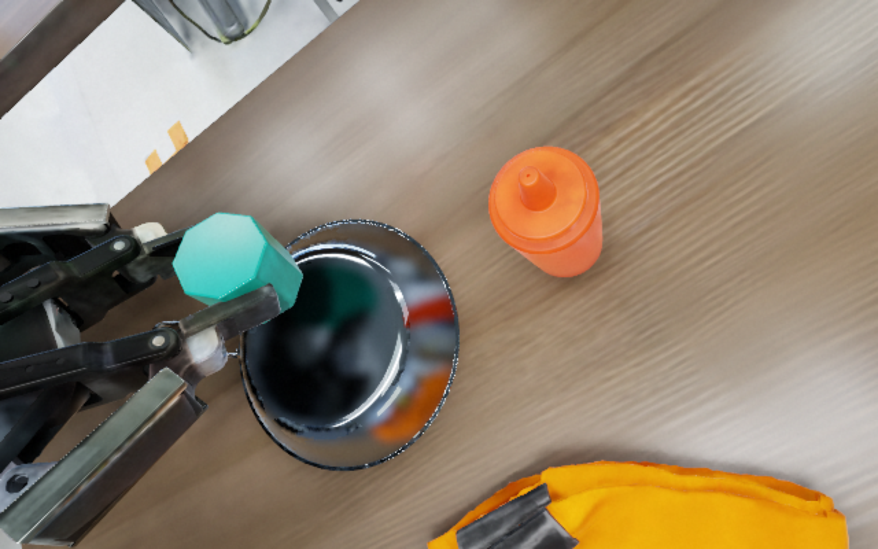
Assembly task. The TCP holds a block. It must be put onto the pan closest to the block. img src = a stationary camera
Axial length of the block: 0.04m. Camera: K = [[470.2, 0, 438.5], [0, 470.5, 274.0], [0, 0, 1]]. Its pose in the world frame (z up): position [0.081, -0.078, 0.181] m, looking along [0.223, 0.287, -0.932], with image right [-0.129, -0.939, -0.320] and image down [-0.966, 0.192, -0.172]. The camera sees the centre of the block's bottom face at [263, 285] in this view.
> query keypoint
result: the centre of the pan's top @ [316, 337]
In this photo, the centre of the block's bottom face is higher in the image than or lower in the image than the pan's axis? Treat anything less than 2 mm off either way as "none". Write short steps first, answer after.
Leading end at [263, 285], pan at [316, 337]
Gap along the axis ≈ 18.7 mm
Pushed straight on, it lands at [287, 290]
Its miss has a component of 42.1 px up in the image
Scale that way ≈ 1.97 px/mm
Offset = 42.1 / 1.97 = 21.4 mm
Answer: higher

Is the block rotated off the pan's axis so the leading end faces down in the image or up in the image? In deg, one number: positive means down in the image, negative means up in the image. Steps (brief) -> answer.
Leading end at [263, 285]
30 mm back along its center line: [231, 262]
If it were straight, that would be at [216, 274]
The difference has a component of 14.2 px up in the image
At about 2.34 px/mm, that's 14.2 / 2.34 = 6.1 mm
Its rear end leans asin(6.1 / 30) = 12° that way, so its leading end points down in the image
Answer: +12

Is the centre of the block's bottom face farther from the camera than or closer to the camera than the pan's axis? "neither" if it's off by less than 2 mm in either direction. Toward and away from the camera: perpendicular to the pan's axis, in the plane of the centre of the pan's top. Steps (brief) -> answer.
Leading end at [263, 285], pan at [316, 337]
Gap along the axis ≈ 18.7 mm
Pushed straight on, it lands at [287, 290]
Its miss has a component of 37.8 px farther from the camera
Scale that way ≈ 1.65 px/mm
Offset = 37.8 / 1.65 = 22.9 mm
Answer: farther

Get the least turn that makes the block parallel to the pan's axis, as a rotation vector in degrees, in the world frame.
[-14, -8, 0]

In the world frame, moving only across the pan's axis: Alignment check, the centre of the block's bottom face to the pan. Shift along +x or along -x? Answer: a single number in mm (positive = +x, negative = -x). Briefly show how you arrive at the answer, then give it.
Move down in the image ≈ 21.4 mm, along [-0.95, 0.30, 0.00]
Move farther from the camera ≈ -23.0 mm, along [0.30, 0.95, 0.00]
x: 21.4 × -0.95 + -23.0 × 0.3 = -27.2 mm
Answer: -27.2

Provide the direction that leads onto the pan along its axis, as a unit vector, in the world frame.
[0.00, 0.00, -1.00]

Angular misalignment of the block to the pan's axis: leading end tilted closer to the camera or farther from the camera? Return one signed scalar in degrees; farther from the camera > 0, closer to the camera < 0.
+11

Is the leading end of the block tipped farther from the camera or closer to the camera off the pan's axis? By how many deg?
11 degrees farther

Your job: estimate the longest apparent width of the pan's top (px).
182

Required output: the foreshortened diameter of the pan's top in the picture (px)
154

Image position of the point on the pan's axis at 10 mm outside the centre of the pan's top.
[304, 336]

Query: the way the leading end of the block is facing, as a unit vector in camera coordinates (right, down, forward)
[0.10, 0.34, 0.93]
